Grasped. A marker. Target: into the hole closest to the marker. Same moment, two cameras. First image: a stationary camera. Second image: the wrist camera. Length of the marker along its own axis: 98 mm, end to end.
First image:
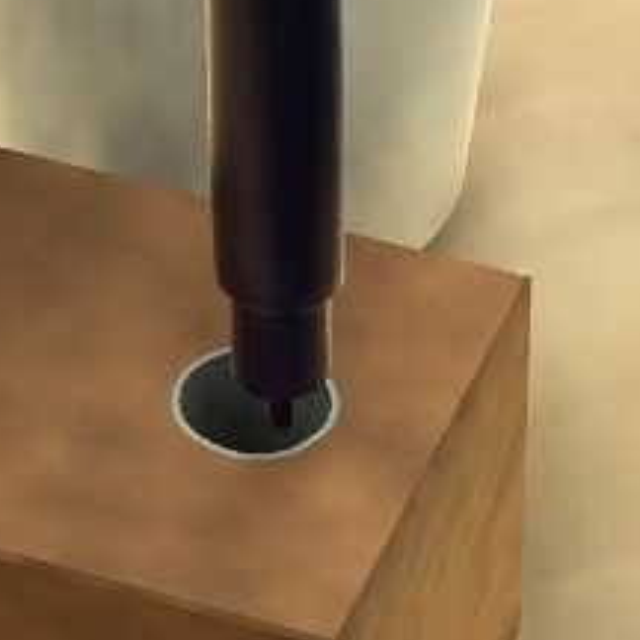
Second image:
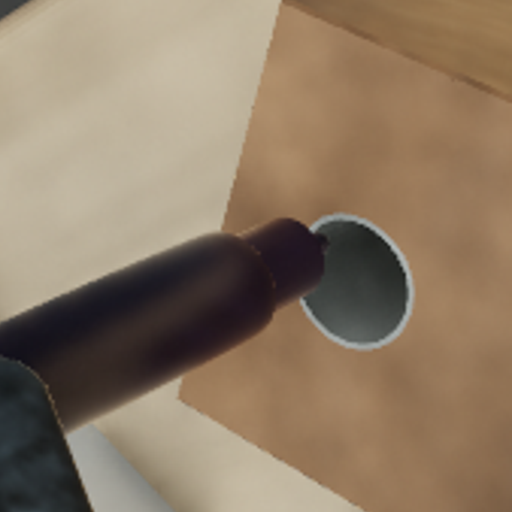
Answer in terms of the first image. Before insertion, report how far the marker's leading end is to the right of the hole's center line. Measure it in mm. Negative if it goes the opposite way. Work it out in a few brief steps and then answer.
Leading end at [282, 426], hole at [255, 401]
Gap along the axis ≈ 1.3 mm
Pushed straight in, it lands at [282, 436]
Its miss has a component of 26.5 px to the right
Scale that way ≈ 10.52 px/mm
Offset = 26.5 / 10.52 = 2.5 mm
=> 2.5

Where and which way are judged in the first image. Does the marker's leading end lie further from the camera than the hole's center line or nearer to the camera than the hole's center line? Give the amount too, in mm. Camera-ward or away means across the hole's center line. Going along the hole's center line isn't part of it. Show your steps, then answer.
The first image: leading end at [282, 426], hole at [255, 401]
The second image: leading end at [323, 241], hole at [351, 282]
Let g be the gap along the axis, d the offset away from the first image's camera, and s the offset to the right in the first image
s ≈ 2.5 mm
In the first image it looks -2.5 mm out along the axis: 0.74 g + 0.68 d = -2.5
In the second image it looks -5.7 mm across the axis (down is positive): 0.89 d - 0.46 s = -5.7
Solving: g = 1.3 mm, d = -5.1 mm
=> nearer, 5.1 mm

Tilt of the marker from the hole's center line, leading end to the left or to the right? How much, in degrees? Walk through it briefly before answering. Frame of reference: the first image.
Leading end at [282, 426]
30 mm back along its center line: [275, 180]
If it were straight, that would be at [278, 182]
The difference has a component of 2.9 px to the left
At about 11.1 px/mm, that's 2.9 / 11.1 = 0.3 mm
Its rear end leans asin(0.3 / 30) = 1° that way, so its leading end points to the right
=> right, 1°

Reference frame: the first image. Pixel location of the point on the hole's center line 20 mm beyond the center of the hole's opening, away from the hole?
[252, 241]

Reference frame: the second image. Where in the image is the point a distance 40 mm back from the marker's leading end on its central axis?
[108, 346]

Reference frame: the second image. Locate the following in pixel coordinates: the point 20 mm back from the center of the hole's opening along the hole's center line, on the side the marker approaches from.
[254, 331]

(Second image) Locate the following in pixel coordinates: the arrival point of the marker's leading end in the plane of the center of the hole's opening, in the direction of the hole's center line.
[329, 238]
